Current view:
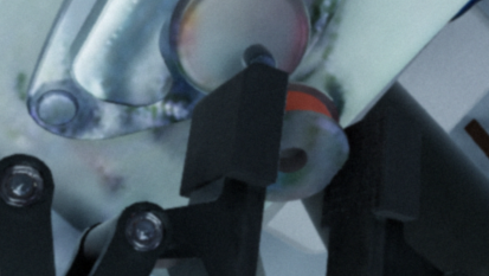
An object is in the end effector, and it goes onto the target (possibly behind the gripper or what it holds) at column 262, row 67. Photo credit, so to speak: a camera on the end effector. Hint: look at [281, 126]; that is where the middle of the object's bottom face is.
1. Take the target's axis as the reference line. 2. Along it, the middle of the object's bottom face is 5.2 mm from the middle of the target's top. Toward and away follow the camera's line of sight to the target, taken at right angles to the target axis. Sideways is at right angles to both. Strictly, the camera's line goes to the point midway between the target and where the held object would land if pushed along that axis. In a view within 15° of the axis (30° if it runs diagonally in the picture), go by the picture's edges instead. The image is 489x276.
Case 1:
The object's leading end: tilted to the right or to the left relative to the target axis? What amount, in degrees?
Right, 11°

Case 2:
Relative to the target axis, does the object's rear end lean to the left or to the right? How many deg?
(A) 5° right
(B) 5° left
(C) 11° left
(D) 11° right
C

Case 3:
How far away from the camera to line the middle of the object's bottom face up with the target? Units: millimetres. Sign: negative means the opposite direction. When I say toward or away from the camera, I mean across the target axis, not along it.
-9.7

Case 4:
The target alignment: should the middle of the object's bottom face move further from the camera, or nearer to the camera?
Nearer

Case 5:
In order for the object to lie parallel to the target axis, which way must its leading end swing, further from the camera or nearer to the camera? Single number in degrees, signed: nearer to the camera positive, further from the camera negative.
-7

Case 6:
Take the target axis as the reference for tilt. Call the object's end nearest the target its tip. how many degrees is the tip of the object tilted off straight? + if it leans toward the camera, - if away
+7°
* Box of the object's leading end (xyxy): [223, 80, 338, 168]
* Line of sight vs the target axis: 29°
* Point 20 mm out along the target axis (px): [294, 119]
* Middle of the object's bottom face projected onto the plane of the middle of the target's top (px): [273, 113]
